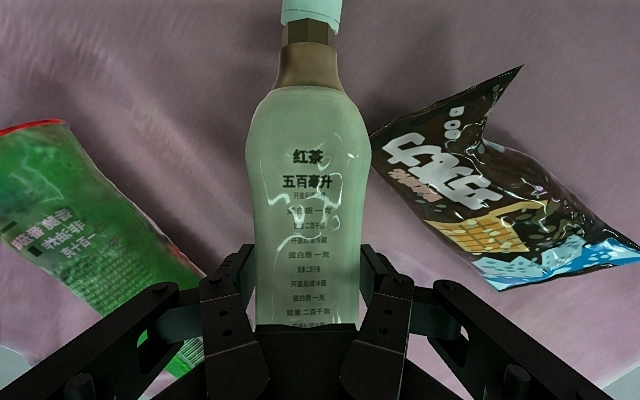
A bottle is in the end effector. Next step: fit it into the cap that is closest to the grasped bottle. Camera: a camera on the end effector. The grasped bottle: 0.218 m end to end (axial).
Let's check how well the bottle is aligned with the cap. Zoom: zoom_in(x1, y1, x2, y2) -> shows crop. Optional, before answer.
zoom_in(160, 0, 430, 270)
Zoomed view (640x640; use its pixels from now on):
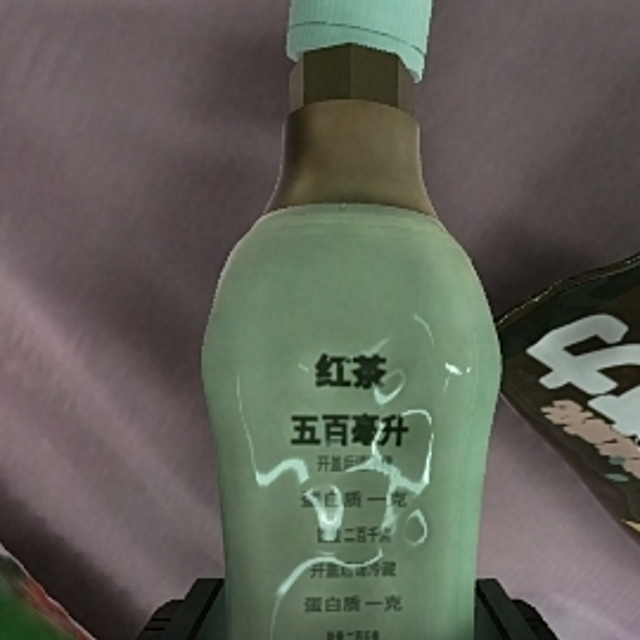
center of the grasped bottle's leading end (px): (351, 76)
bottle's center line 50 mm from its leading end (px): (350, 322)
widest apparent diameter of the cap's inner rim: 119 px
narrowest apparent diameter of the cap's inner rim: 25 px
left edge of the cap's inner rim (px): (294, 55)
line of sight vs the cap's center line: 80°
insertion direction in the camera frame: [0.15, -0.92, -0.36]
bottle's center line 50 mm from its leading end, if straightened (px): (322, 319)
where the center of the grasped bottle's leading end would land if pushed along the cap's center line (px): (355, 50)
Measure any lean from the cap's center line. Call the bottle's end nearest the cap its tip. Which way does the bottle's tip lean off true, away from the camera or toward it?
Away
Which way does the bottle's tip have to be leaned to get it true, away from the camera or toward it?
Toward
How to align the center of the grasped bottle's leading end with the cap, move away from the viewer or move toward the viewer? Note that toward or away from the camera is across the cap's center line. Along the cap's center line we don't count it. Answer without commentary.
away
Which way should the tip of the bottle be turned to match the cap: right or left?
Right
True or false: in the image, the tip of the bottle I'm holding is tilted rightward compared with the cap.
False
